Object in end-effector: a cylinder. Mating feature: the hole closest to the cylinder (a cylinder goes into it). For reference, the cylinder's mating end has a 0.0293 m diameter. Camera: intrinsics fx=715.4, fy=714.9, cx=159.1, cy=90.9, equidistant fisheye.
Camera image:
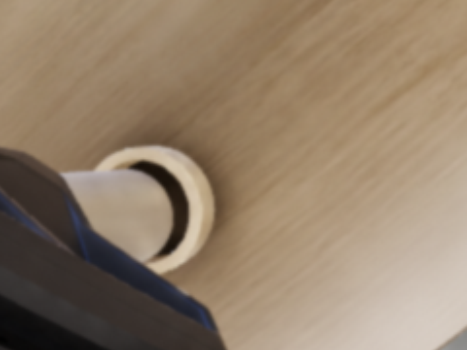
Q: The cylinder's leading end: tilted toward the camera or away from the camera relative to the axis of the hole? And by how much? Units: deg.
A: Away, 0.8°
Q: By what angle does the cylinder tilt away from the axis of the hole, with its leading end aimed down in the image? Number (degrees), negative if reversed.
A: 1.3
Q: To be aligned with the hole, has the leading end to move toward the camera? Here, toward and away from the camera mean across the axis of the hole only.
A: Yes
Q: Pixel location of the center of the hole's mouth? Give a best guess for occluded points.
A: [139, 212]
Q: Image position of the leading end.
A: [129, 216]
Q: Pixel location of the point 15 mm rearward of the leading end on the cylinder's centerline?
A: [110, 220]
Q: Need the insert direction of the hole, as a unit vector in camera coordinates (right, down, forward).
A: [0.33, 0.05, 0.94]
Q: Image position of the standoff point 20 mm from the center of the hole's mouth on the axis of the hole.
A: [114, 219]
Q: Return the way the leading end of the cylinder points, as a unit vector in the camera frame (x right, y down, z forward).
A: [0.33, 0.08, 0.94]
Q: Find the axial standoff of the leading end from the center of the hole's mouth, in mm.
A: 1 mm
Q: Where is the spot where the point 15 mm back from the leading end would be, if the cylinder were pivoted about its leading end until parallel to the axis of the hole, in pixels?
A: [109, 221]
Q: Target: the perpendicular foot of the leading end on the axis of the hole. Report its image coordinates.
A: [138, 212]
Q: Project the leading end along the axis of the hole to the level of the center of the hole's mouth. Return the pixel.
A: [129, 216]
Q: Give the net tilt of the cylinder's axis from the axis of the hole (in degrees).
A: 1.5°
